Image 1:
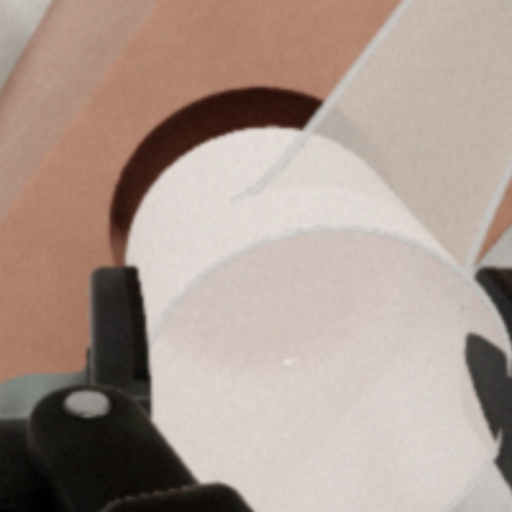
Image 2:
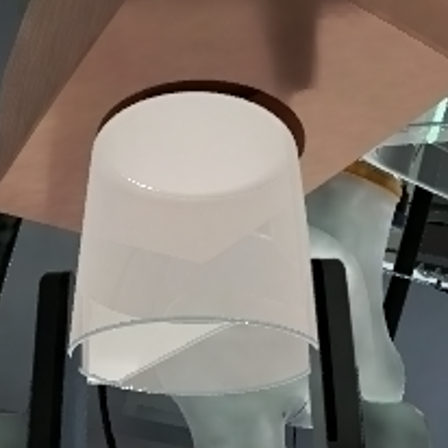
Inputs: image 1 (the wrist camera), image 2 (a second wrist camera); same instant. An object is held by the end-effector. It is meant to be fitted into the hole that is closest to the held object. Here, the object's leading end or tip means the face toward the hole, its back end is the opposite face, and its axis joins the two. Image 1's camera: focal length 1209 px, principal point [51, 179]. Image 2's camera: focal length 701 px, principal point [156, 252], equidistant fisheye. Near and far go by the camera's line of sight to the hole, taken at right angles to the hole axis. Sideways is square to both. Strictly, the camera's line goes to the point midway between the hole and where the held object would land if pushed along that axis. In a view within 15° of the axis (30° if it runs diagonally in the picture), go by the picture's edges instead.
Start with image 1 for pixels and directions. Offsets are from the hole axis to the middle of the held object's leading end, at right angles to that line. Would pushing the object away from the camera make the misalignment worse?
Yes
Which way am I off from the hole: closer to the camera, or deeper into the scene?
Deeper into the scene.
